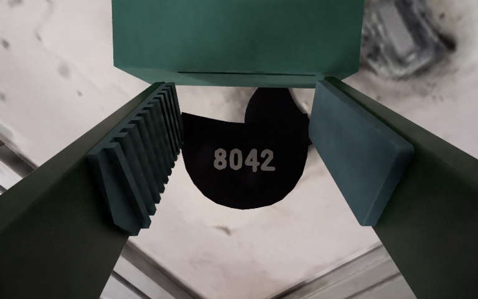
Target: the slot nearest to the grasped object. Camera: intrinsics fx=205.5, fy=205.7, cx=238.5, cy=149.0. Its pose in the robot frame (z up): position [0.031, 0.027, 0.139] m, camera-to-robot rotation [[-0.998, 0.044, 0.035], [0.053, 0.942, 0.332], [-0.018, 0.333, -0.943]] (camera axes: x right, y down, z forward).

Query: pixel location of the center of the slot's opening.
(246,73)

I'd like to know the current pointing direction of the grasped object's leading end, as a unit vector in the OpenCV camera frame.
[0.03, -1.00, 0.07]

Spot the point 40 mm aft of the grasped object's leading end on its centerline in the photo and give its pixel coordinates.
(241,209)

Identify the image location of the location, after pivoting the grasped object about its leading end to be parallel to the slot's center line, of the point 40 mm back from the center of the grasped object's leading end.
(241,204)

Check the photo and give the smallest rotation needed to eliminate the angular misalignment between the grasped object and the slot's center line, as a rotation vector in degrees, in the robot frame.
[-10, 1, 0]

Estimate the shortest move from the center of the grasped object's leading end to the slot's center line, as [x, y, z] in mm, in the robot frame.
[-0.3, -1.0, 4.2]

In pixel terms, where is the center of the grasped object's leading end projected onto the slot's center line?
(245,111)

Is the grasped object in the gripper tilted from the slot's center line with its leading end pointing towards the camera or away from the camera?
away

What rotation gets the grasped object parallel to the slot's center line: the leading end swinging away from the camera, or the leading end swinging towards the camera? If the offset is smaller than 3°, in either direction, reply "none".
towards

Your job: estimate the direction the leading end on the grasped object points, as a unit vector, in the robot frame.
[-0.07, -0.91, -0.40]

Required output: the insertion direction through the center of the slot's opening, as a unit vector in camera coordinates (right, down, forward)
[0.03, -0.99, -0.10]

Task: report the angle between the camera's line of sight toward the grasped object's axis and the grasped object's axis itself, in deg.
75.6°

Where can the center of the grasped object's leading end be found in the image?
(244,111)

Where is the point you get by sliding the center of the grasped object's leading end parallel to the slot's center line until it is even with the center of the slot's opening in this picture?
(245,76)

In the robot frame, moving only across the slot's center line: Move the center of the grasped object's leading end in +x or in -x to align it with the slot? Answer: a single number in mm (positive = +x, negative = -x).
-0.3

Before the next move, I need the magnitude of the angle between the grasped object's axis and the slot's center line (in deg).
9.6°

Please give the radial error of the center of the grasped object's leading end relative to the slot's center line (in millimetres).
4.3 mm
